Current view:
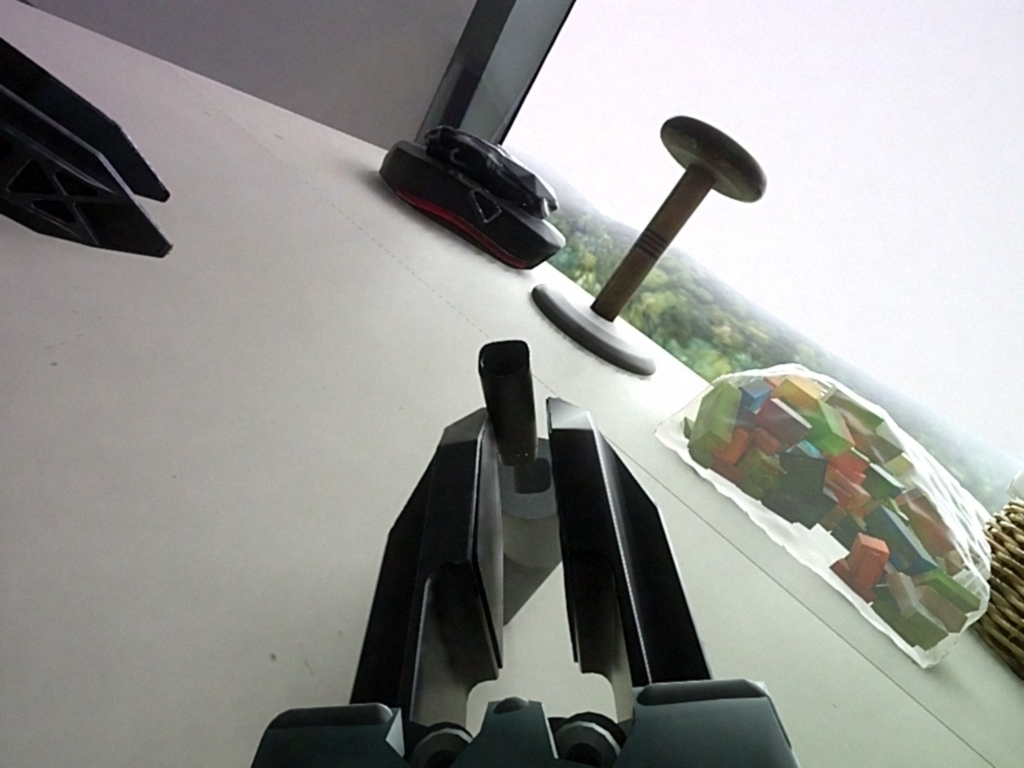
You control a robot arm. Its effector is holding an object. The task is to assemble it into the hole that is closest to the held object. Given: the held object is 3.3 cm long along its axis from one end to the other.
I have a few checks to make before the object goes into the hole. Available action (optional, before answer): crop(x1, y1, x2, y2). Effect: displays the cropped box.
crop(440, 310, 650, 520)
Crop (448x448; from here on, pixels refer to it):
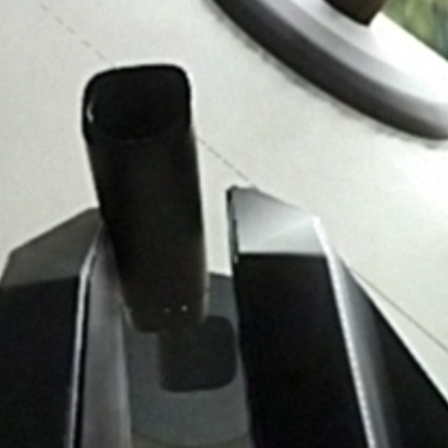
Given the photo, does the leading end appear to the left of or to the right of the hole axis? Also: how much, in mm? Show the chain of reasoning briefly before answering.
Leading end at (166, 298), hole at (194, 352)
Gap along the axis ≈ 17.2 mm
Pushed straight in, it lands at (176, 374)
Its miss has a component of 20.6 px left
Scale that way ≈ 7.71 px/mm
Offset = 20.6 / 7.71 = 2.7 mm
=> Left, 2.7 mm
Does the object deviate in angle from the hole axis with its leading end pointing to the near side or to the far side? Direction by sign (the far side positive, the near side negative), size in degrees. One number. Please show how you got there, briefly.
If it were straight, the object would be seen about 34° from end-on
It's seen about 33° from end-on
Its tail end leans 34 - 33 = 1° to the near side, so its leading end points to the far side
=> 1
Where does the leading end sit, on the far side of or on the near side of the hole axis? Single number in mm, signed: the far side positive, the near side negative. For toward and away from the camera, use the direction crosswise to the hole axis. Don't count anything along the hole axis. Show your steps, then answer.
Leading end at (166, 298), hole at (194, 352)
Gap along the axis ≈ 17.2 mm
Pushed straight in, it lands at (176, 374)
Its miss has a component of 19.2 px to the near side
Scale that way ≈ 6.74 px/mm
Offset = 19.2 / 6.74 = 2.8 mm
=> -2.8
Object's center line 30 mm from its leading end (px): (141, 125)
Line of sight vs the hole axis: 31°
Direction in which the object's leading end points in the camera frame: [0.09, 0.65, 0.75]
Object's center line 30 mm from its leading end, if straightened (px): (144, 121)
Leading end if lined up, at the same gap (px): (187, 276)
